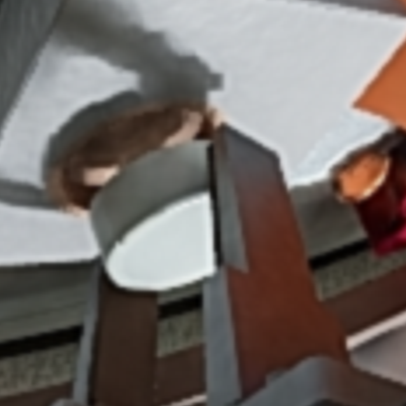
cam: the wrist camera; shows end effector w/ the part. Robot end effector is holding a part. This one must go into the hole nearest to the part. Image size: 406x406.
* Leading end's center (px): (168, 193)
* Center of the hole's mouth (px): (141, 165)
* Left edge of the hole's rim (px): (64, 197)
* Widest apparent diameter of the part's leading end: 168 px
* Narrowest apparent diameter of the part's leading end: 86 px
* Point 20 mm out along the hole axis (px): (169, 229)
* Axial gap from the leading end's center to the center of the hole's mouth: 11.5 mm
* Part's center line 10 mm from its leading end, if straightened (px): (184, 226)
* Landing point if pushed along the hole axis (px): (152, 157)

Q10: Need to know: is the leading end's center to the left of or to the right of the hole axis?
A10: Right

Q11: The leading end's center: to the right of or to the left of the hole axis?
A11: Right

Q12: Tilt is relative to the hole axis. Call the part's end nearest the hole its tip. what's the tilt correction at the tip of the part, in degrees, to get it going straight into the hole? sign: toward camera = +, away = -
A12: +3.2°

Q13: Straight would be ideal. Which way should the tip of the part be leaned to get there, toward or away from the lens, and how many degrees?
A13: Toward the lens, 3.2°
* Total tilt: 3.2°
